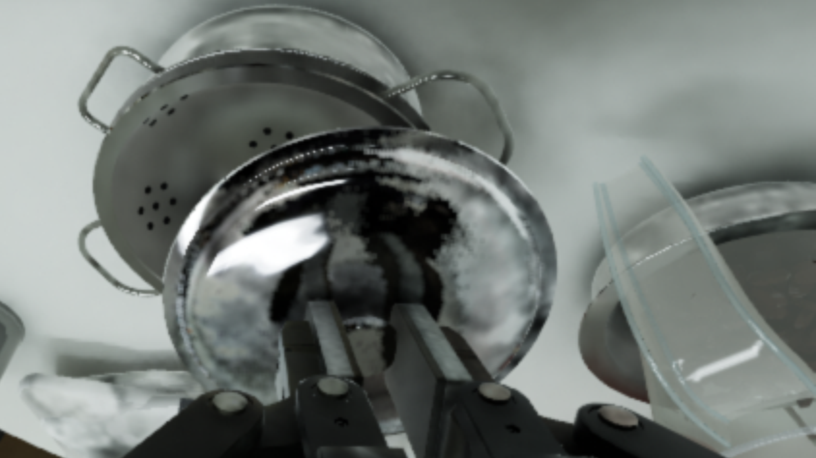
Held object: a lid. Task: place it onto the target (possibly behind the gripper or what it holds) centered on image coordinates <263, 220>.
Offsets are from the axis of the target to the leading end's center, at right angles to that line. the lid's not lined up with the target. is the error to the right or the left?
to the right
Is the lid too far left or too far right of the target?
right
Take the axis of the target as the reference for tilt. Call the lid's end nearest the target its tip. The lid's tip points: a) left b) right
a
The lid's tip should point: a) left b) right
b
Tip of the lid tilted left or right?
Left
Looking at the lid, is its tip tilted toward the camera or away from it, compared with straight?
away
